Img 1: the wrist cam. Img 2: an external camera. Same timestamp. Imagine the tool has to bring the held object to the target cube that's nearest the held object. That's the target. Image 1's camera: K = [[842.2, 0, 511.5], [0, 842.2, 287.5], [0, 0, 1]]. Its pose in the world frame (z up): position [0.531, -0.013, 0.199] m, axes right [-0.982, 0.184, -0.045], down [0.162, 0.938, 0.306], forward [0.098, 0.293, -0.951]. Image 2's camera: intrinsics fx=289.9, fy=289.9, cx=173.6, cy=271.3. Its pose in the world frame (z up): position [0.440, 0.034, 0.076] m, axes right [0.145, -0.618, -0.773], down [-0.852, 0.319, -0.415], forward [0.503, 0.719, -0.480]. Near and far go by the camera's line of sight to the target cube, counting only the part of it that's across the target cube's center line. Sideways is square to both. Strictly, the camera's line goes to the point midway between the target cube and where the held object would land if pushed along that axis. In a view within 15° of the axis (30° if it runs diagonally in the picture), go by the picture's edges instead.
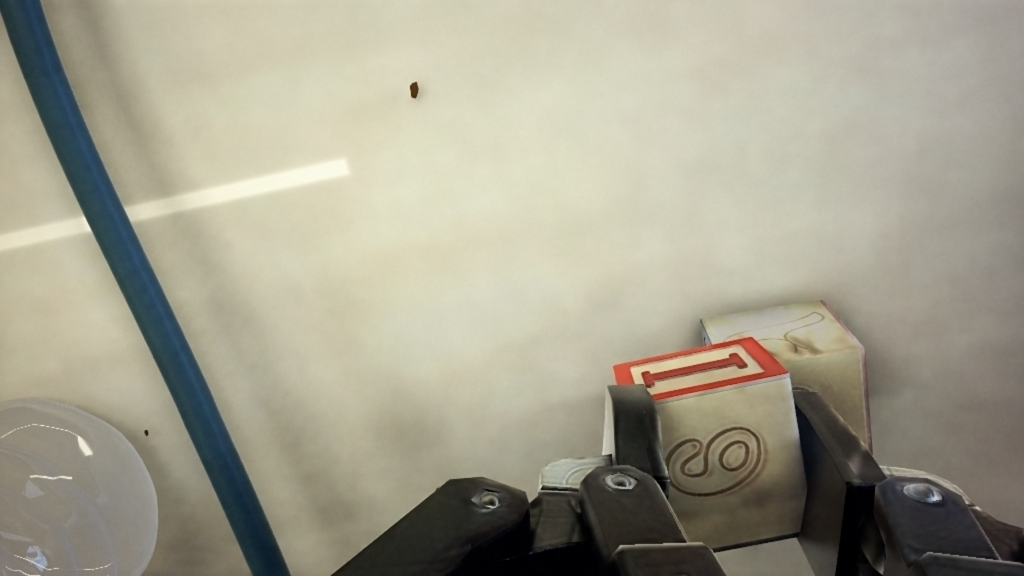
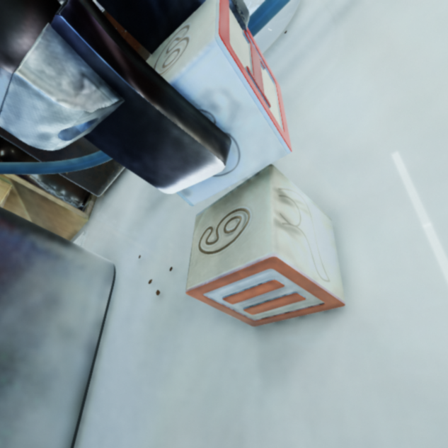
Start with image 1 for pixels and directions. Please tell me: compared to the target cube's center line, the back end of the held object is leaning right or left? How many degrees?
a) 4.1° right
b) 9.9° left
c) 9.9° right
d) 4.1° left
a
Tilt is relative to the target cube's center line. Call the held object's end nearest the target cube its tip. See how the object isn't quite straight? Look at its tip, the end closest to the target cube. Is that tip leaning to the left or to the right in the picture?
Left
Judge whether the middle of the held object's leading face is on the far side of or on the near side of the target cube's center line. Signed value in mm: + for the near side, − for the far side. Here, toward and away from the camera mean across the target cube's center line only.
+13.7
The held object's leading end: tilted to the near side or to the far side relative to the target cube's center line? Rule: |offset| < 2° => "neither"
Far side
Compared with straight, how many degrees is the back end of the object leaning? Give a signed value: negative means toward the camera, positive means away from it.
-7.6°
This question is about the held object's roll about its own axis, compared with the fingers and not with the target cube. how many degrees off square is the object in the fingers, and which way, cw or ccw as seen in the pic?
12.9° ccw
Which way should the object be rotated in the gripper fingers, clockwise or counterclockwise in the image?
Clockwise
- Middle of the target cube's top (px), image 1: [799, 422]
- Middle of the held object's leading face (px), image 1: [693, 419]
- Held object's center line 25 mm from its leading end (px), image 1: [717, 462]
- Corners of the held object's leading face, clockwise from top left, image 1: [611, 362], [751, 336], [775, 475], [638, 499]
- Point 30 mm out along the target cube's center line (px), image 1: [845, 496]
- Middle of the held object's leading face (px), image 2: [235, 148]
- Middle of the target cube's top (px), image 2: [225, 230]
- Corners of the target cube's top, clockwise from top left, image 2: [194, 214], [271, 161], [275, 255], [183, 293]
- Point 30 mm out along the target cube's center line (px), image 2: [135, 167]
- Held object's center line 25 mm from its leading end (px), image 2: [177, 77]
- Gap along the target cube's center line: 5.6 mm
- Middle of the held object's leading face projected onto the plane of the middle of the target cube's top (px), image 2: [248, 160]
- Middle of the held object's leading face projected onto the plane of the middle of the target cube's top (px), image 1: [689, 407]
